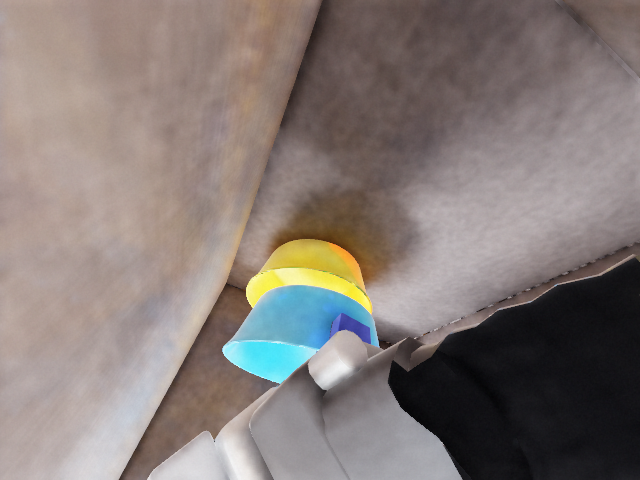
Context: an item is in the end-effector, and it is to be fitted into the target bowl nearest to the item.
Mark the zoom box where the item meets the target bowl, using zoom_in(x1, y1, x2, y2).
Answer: zoom_in(180, 170, 450, 440)
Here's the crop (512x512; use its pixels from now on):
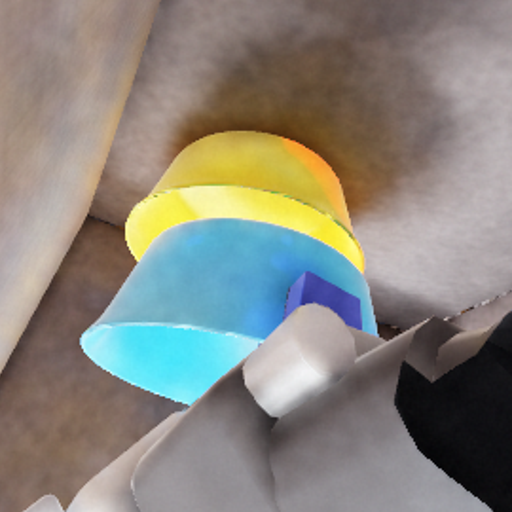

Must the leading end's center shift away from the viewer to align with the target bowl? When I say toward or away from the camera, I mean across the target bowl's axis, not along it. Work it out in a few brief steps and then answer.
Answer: Leading end at (257, 273), target bowl at (242, 259)
Gap along the axis ≈ 13.9 mm
Pushed straight in, it lands at (261, 245)
Its miss has a component of 16.2 px toward the viewer
Scale that way ≈ 1.09 px/mm
Offset = 16.2 / 1.09 = 14.9 mm
=> Yes

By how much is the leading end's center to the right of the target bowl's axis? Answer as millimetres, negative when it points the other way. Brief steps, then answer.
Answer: Leading end at (257, 273), target bowl at (242, 259)
Gap along the axis ≈ 13.9 mm
Pushed straight in, it lands at (261, 245)
Its miss has a component of 16.6 px to the right
Scale that way ≈ 2.07 px/mm
Offset = 16.6 / 2.07 = 8.0 mm
=> 8.0

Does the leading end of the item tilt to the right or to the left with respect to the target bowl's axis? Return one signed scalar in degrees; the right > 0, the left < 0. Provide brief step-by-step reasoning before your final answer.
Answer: Leading end at (257, 273)
30 mm back along its center line: (243, 344)
If it were straight, that would be at (246, 343)
The difference has a component of 3.4 px to the left
At about 2.53 px/mm, that's 3.4 / 2.53 = 1.3 mm
Its tail end leans asin(1.3 / 30) = 2° that way, so its leading end points to the right
=> 2

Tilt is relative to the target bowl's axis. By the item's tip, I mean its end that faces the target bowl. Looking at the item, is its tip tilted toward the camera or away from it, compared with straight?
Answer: toward

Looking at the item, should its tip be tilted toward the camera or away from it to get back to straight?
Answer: away

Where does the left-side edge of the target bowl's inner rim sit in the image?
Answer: (130, 239)

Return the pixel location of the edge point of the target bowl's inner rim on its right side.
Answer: (355, 278)

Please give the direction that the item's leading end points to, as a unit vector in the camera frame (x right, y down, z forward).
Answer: [0.18, -0.71, 0.68]
